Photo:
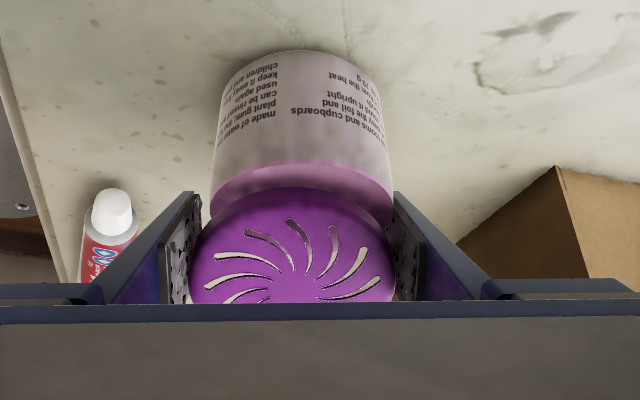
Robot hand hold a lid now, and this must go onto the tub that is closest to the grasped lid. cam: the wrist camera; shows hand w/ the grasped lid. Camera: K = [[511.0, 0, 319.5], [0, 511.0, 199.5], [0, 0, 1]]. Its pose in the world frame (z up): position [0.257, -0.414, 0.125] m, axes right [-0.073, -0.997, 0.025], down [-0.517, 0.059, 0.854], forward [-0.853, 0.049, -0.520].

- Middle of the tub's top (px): [302, 216]
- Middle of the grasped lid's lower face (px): [293, 272]
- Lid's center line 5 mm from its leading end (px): [293, 283]
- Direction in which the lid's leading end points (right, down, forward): [-0.05, -0.54, 0.84]
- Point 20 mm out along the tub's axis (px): [302, 276]
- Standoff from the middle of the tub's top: 15.1 mm
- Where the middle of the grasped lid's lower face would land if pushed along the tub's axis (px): [293, 229]
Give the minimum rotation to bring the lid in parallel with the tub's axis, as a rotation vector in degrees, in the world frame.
[-4, -26, 0]
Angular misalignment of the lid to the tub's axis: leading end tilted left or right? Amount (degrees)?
1° left
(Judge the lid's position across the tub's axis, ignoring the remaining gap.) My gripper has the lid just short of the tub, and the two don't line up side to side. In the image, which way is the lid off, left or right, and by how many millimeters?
Left, 2.8 mm
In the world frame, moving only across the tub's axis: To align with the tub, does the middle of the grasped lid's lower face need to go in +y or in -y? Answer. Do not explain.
-y
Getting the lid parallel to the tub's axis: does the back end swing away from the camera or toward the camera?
Away
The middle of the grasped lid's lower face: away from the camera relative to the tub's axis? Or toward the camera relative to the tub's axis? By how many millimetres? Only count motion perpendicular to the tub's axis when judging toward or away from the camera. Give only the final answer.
8.9 mm away
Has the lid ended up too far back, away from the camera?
Yes
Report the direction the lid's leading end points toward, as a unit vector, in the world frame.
[-0.44, 0.06, -0.90]
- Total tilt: 26°
